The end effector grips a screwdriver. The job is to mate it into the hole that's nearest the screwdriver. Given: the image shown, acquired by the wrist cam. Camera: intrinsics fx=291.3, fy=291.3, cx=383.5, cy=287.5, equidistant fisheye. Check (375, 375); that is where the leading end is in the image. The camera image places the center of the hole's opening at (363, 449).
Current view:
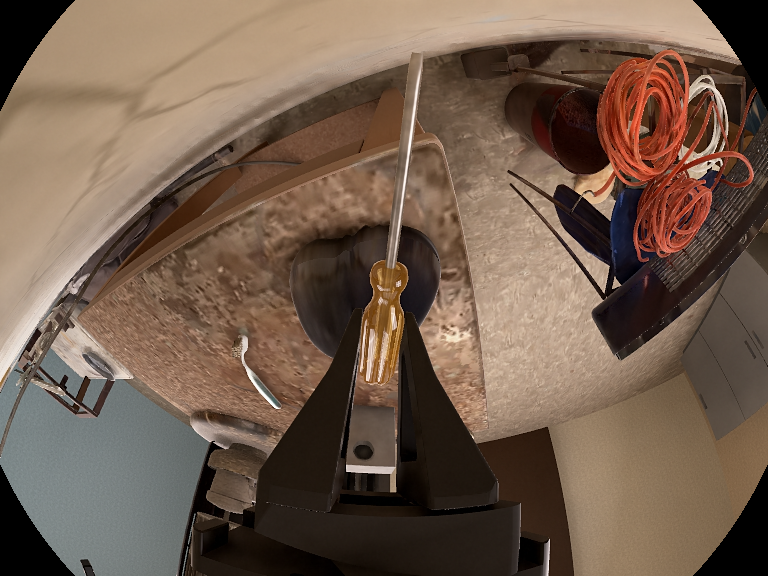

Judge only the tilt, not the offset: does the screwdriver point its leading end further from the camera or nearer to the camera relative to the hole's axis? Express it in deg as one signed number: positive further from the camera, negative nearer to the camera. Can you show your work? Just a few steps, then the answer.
Leading end at (375, 375)
50 mm back along its center line: (385, 300)
If it were straight, that would be at (387, 307)
The difference has a component of 6.8 px further from the camera
At about 1.84 px/mm, that's 6.8 / 1.84 = 3.7 mm
Its tail end leans asin(3.7 / 50) = 4° that way, so its leading end points nearer to the camera
Final answer: -4
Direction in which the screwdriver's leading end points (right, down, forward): [-0.09, 0.79, 0.61]

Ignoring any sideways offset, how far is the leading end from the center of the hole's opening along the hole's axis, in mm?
Unclear from this far: probably 129 to 158 mm. A closer look would help.
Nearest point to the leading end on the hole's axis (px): (376, 373)
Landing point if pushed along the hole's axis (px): (363, 451)
